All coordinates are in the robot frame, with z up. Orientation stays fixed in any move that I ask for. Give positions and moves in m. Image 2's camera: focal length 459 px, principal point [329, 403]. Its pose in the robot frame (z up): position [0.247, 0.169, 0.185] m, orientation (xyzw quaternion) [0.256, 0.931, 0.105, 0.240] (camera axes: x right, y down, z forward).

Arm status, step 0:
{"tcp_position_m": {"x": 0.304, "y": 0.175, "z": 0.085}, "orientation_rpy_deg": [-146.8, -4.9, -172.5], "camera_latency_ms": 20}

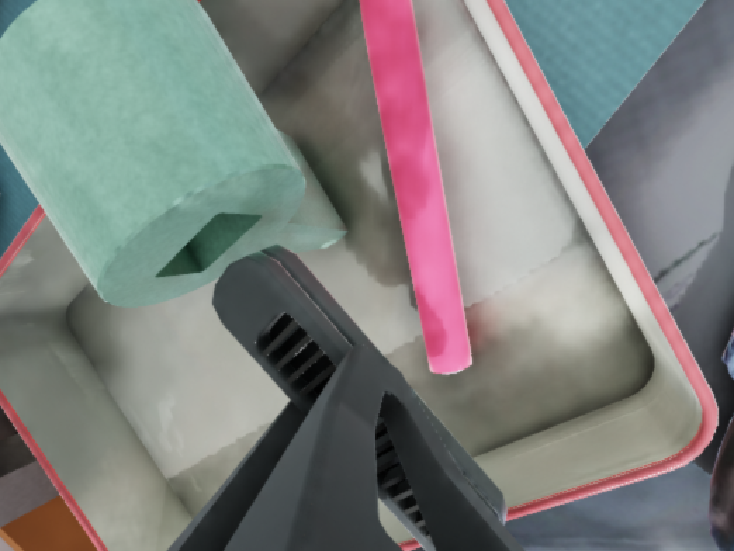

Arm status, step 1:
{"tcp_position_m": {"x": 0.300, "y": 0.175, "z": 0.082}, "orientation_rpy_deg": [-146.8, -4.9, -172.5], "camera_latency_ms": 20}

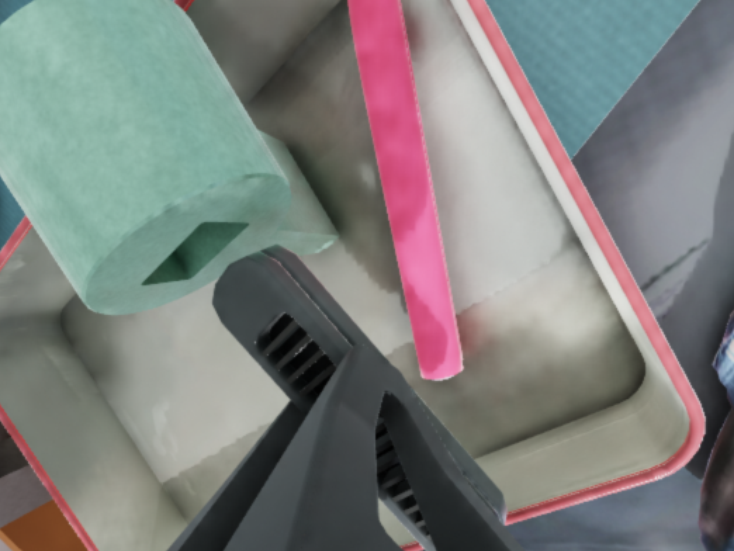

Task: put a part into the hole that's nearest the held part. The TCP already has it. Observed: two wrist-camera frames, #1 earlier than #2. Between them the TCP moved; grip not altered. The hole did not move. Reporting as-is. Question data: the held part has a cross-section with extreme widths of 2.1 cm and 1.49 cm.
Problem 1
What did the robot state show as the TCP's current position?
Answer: {"x": 0.300, "y": 0.175, "z": 0.082}

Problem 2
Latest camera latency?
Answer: 20 ms

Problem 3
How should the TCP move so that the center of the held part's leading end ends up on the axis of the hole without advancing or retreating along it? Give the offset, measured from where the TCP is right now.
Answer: {"x": 0.009, "y": 0.000, "z": 0.000}
